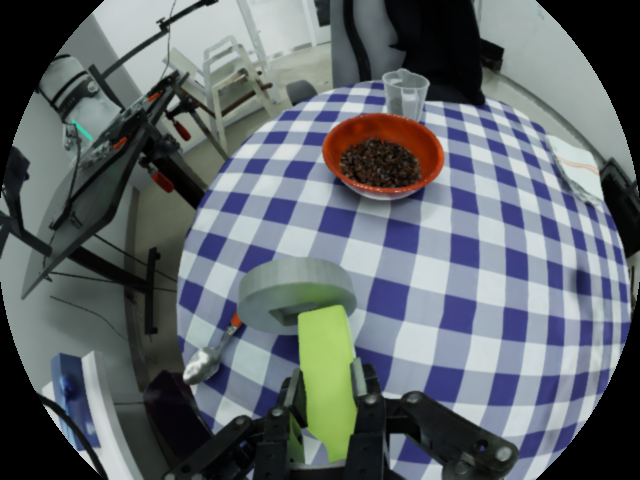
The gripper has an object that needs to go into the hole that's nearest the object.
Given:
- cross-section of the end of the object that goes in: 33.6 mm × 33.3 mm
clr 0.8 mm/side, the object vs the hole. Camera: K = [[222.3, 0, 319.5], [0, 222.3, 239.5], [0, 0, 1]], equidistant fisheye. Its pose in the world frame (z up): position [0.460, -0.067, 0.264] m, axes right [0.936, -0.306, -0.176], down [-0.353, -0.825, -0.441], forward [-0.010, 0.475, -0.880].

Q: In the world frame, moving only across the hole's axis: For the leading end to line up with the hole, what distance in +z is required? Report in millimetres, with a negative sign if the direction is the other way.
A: 5
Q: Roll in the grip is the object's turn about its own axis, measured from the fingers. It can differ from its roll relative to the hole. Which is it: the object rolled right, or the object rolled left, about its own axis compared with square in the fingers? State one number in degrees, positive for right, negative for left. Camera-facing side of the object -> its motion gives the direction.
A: -2
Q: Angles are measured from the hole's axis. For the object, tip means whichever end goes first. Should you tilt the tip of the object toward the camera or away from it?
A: toward
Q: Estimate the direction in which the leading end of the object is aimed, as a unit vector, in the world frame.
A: [0.14, 0.93, -0.35]
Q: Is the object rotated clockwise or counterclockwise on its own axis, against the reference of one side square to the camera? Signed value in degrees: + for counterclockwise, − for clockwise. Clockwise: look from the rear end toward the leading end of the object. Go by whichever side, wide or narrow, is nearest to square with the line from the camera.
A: 11
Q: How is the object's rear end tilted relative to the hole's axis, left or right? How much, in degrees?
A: Left, 3°
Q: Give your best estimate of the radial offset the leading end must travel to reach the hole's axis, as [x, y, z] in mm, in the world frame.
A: [-18.9, 3.8, 5.3]
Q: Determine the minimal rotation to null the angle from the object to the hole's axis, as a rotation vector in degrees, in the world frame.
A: [5, 0, 1]
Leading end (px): (324, 317)
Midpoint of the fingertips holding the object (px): (330, 373)
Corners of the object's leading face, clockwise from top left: (297, 312), (341, 302), (349, 321), (310, 330)
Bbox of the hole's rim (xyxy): [266, 300, 325, 326]
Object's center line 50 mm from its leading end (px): (332, 382)
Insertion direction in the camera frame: [-0.14, -0.72, 0.68]
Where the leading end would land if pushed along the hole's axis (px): (324, 312)
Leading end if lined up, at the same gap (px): (298, 320)
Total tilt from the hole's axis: 6°
